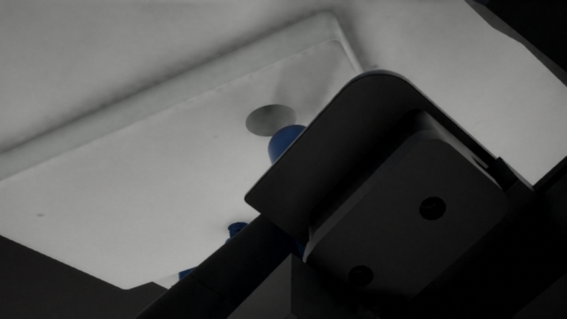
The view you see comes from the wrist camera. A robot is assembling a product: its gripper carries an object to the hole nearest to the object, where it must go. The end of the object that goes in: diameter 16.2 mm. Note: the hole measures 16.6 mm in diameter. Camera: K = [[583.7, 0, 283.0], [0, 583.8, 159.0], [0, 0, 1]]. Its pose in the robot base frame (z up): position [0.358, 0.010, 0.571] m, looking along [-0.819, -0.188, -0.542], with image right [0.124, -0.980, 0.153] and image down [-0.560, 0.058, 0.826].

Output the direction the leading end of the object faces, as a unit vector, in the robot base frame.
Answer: [-0.42, 0.00, -0.91]

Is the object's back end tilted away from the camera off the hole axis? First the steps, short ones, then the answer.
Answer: If it were straight, the object would be seen about 56° from end-on
It's seen about 32° from end-on
Its back end leans 56 - 32 = 24° towards the camera, so its leading end points away from the camera
Answer: No

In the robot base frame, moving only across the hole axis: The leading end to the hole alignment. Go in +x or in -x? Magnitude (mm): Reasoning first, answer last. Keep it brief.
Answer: Move right ≈ -5.2 mm, along [0.23, -0.97, 0.00]
Move away from the camera ≈ 1.7 mm, along [-0.97, -0.23, 0.00]
x: -5.2 × 0.23 + 1.7 × -0.97 = -2.8 mm
Answer: -x, 2.8 mm

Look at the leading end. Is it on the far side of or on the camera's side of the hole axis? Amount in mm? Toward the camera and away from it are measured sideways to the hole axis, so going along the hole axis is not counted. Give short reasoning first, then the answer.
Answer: Leading end at x=293, y=146, hole at x=271, y=121
Gap along the axis ≈ 12.6 mm
Pushed straight in, it lands at x=286, y=115
Its miss has a component of 3.1 px towards the camera
Scale that way ≈ 1.85 px/mm
Offset = 3.1 / 1.85 = 1.7 mm
Answer: Camera's side, 1.7 mm

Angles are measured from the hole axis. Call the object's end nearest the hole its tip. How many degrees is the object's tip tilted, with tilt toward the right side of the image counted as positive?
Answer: -5°

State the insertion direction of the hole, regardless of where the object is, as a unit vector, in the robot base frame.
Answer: [0.00, 0.00, -1.00]
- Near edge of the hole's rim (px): x=268, y=105
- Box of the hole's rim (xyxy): [246, 105, 297, 136]
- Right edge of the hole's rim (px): x=297, y=116
